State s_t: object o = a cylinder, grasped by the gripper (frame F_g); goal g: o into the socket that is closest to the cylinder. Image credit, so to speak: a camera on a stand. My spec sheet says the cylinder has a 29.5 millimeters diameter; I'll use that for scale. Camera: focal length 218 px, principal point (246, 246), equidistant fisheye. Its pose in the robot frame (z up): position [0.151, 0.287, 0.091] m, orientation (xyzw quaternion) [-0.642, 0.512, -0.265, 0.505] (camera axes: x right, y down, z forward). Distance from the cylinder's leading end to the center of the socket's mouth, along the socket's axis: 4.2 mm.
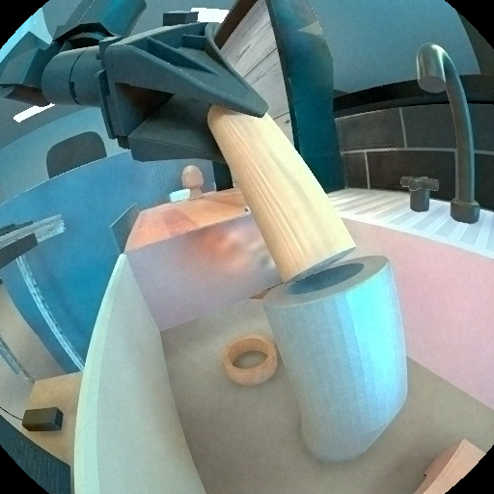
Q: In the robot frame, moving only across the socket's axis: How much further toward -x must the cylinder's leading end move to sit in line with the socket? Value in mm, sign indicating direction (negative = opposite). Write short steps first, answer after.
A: Move to the right ≈ 0.0 mm, along [0.18, -0.95, 0.24]
Move away from the viewer ≈ -0.3 mm, along [0.94, 0.09, -0.34]
x: 0.0 × 0.18 + -0.3 × 0.94 = -0.3 mm
So: 0.3
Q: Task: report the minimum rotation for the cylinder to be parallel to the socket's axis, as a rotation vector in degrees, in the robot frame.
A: [10, -12, 1]
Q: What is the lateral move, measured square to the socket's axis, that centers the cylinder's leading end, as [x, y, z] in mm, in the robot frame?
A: [-0.3, 0.0, 0.1]
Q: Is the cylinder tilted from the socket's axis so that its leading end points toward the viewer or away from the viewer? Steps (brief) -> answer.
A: If it were straight, the cylinder would be seen about 81° from end-on
It's seen about 95° from end-on
Its rear end leans 95 - 81 = 14° away from the viewer, so its leading end points toward the viewer
So: Toward
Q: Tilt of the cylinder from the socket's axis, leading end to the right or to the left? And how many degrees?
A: 8° right
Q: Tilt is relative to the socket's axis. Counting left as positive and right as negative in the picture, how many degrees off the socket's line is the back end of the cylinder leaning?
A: 8°
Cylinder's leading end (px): (320, 266)
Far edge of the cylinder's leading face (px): (322, 269)
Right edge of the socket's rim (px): (363, 264)
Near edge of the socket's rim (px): (327, 287)
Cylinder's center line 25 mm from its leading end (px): (291, 209)
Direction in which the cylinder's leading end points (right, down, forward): [0.38, 0.87, -0.31]
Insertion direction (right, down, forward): [0.33, 0.94, -0.05]
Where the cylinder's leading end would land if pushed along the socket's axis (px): (324, 277)
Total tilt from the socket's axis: 16°
